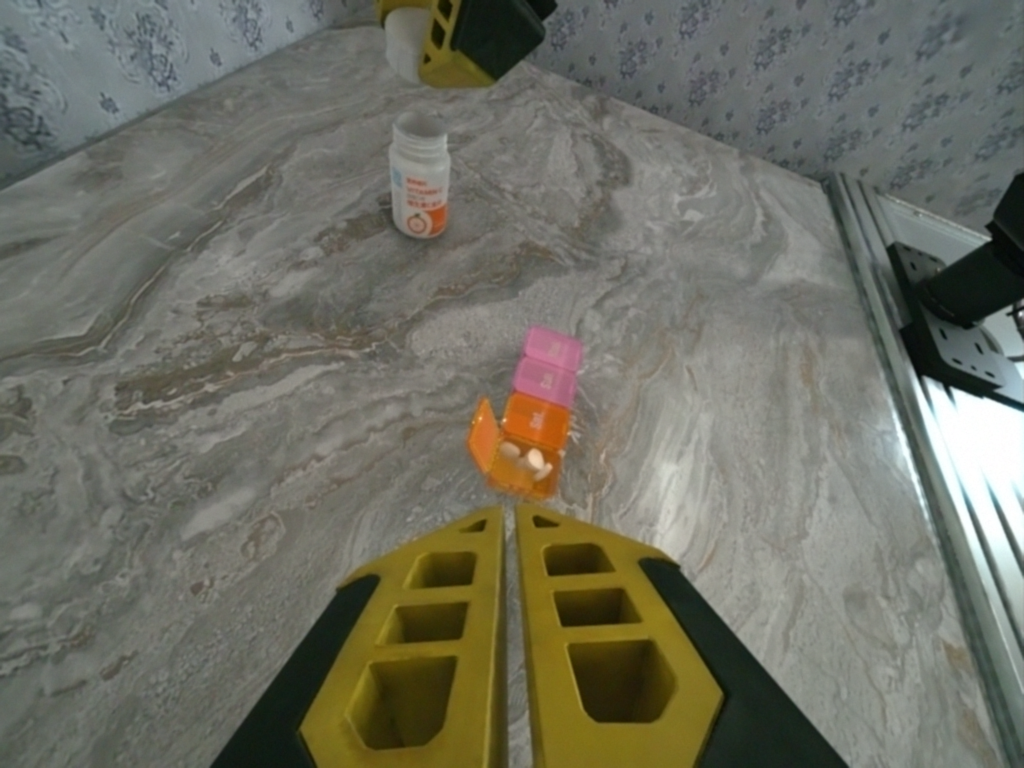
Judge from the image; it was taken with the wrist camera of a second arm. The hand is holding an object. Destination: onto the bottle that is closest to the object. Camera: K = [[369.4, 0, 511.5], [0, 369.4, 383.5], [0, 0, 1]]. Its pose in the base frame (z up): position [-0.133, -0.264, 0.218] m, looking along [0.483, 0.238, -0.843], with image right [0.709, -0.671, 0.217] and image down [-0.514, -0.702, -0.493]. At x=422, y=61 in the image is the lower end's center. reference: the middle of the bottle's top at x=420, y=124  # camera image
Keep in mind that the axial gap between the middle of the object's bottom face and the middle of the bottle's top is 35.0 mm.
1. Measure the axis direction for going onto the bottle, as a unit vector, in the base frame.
[0.00, 0.00, -1.00]
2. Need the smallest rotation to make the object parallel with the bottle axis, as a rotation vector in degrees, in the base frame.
[-10, 6, 0]
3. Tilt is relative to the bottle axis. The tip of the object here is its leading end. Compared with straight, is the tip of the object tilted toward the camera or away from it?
The tip is tilted 11° away from the camera.
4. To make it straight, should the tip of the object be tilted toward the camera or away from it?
The tip should be tilted 11° toward the camera.
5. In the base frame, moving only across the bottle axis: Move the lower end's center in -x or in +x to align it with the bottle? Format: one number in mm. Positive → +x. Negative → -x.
-0.9
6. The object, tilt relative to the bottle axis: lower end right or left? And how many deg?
left, 1°
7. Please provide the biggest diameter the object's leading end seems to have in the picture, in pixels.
74 px
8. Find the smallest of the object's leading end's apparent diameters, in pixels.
45 px
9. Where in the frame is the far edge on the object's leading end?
x=422, y=38
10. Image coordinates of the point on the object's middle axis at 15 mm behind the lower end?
x=423, y=31
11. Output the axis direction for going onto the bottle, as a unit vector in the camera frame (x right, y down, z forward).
[-0.22, 0.49, 0.84]
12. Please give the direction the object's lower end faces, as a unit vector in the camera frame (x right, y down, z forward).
[-0.26, 0.31, 0.91]
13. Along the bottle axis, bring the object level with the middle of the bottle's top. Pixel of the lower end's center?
x=421, y=123
